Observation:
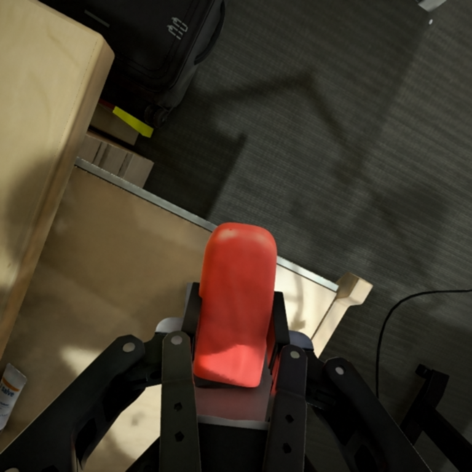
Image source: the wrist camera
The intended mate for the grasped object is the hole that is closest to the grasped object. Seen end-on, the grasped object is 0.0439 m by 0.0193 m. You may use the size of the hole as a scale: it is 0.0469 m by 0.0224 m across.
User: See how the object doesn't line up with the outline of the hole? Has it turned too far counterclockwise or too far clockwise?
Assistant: clockwise

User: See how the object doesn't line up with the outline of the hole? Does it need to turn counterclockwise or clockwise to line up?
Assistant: counterclockwise

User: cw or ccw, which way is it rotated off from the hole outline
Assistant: cw

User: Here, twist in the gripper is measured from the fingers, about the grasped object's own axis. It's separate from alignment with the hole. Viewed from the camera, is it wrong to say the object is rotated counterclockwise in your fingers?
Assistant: Yes

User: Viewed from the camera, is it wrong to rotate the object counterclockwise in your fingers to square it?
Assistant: No
